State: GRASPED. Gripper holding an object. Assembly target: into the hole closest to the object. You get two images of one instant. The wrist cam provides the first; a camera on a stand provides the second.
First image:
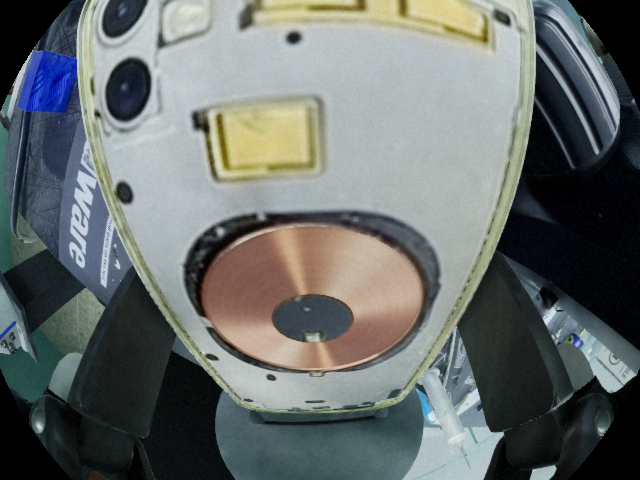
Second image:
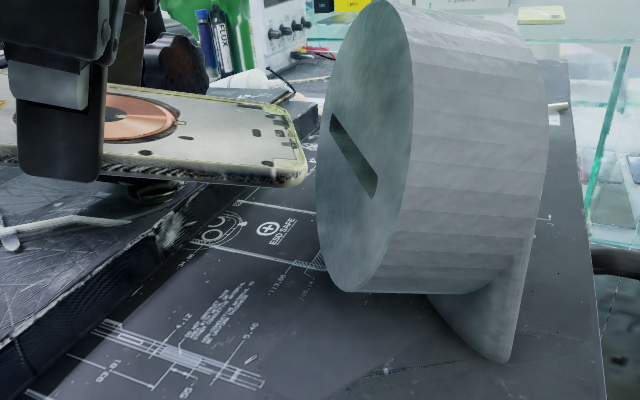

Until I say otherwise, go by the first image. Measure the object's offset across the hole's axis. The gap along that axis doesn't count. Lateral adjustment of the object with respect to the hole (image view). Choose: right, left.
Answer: Left
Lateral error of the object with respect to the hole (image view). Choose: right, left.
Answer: Right
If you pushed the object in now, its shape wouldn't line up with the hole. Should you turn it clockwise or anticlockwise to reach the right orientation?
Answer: Turn it anticlockwise.
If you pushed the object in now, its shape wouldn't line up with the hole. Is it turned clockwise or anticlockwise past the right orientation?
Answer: It's turned clockwise past it.
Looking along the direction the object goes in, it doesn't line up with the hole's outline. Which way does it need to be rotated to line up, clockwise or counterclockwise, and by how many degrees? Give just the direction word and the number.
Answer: counterclockwise 2
